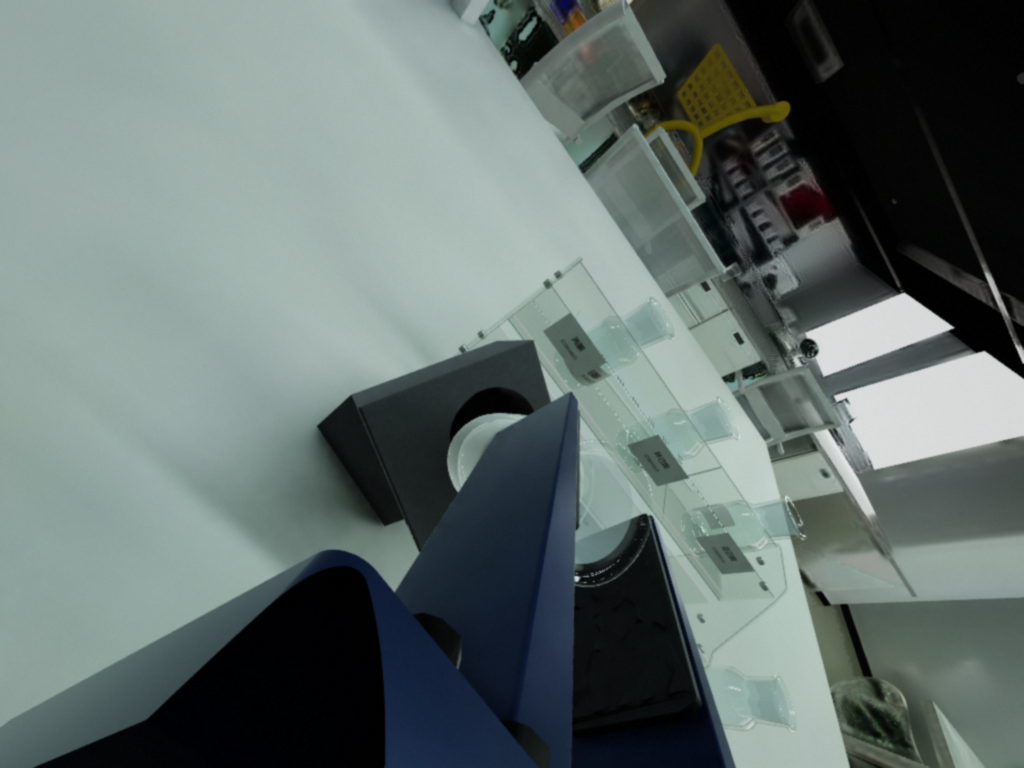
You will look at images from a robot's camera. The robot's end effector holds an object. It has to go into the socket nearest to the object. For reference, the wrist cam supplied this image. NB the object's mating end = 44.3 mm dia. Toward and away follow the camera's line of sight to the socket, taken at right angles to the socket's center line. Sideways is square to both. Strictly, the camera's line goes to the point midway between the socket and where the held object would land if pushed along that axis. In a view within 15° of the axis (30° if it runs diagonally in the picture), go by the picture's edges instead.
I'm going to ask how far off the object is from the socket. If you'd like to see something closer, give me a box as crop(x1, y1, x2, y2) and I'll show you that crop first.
crop(350, 270, 680, 600)
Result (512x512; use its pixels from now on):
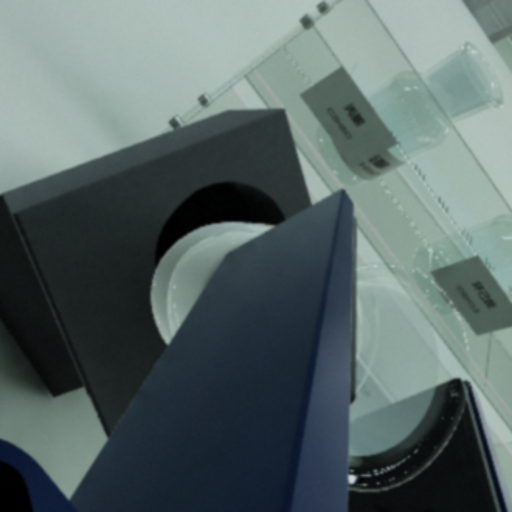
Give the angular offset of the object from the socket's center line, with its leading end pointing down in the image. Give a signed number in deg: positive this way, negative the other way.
3
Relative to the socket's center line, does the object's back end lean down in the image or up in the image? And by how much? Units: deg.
Up, 3 degrees
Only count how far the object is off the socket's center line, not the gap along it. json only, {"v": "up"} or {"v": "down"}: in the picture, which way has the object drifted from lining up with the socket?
{"v": "down"}
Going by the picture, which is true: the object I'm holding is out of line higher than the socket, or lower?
lower
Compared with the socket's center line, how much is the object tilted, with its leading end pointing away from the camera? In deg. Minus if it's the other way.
11
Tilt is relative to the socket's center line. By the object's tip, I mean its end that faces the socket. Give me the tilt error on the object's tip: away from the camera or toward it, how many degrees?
Away from the camera, 11°
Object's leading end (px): [221, 293]
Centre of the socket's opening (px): [226, 256]
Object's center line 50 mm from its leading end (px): [284, 326]
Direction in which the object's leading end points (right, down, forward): [-0.33, 0.05, 0.94]
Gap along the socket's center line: 5.7 mm
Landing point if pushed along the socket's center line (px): [214, 288]
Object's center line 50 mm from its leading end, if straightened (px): [311, 354]
